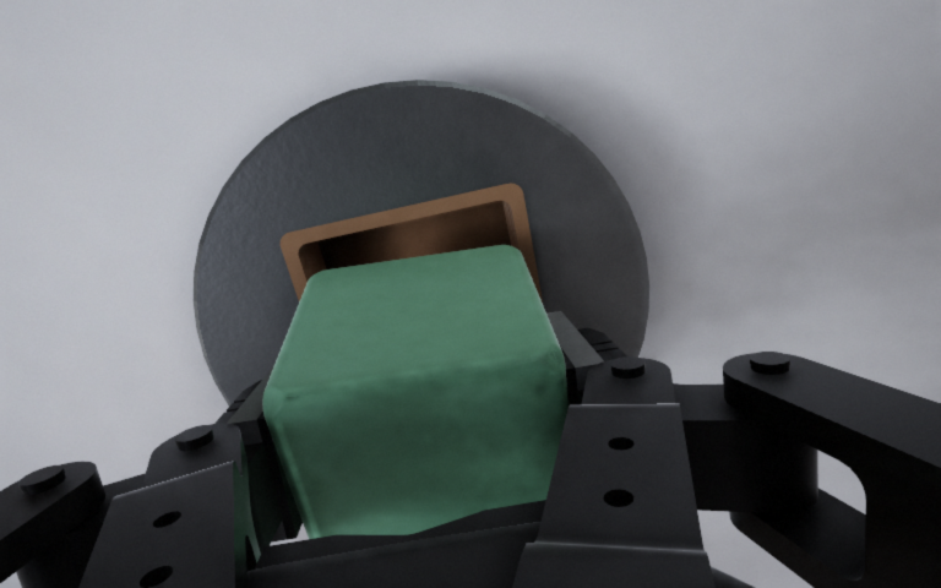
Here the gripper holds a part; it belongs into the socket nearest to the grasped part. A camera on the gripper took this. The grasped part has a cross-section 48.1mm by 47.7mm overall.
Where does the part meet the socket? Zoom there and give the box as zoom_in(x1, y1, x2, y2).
zoom_in(200, 138, 650, 588)
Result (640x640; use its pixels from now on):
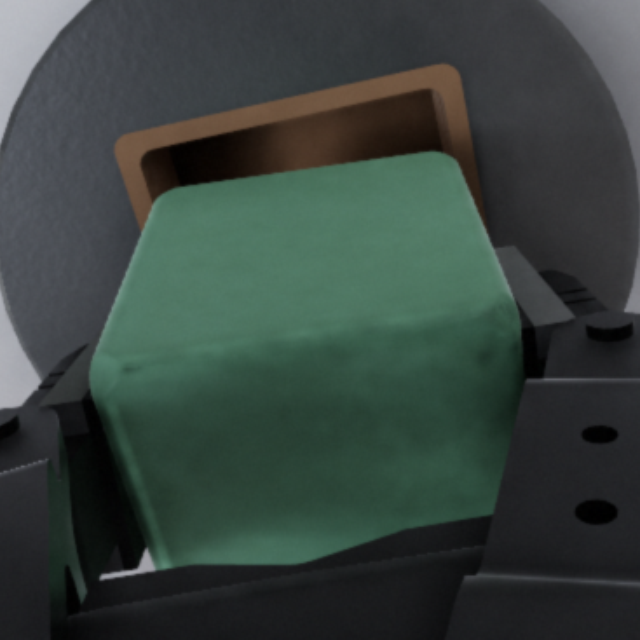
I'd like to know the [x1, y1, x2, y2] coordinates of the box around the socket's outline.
[135, 84, 491, 414]
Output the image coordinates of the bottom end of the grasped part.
(327, 292)
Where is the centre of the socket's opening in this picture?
(324, 260)
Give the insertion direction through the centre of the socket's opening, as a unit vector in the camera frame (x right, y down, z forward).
[-0.07, -0.34, 0.94]
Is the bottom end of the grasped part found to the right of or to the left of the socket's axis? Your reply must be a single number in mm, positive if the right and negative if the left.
0.5
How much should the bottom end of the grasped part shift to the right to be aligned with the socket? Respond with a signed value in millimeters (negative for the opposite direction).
-0.5
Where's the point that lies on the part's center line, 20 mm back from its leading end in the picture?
(329, 363)
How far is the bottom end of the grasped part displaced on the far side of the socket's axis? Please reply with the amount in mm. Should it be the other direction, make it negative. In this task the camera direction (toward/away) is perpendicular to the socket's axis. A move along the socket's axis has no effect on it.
3.3
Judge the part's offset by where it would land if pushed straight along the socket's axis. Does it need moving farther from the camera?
No.
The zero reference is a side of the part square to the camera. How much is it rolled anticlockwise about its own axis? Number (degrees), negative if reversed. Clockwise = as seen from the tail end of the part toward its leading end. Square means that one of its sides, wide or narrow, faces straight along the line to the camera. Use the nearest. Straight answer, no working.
7
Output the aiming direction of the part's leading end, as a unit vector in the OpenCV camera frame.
[-0.08, -0.45, 0.89]
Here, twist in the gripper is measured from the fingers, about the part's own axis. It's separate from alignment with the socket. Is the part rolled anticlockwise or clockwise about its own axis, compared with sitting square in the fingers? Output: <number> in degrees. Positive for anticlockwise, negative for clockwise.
0
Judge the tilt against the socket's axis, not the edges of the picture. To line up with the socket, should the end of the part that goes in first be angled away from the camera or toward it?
away
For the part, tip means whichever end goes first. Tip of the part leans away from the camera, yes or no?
No
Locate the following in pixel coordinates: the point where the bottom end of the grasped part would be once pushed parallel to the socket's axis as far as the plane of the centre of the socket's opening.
(327, 277)
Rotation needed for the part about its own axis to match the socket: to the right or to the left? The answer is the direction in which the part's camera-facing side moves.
left
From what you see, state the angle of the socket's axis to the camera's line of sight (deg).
23°
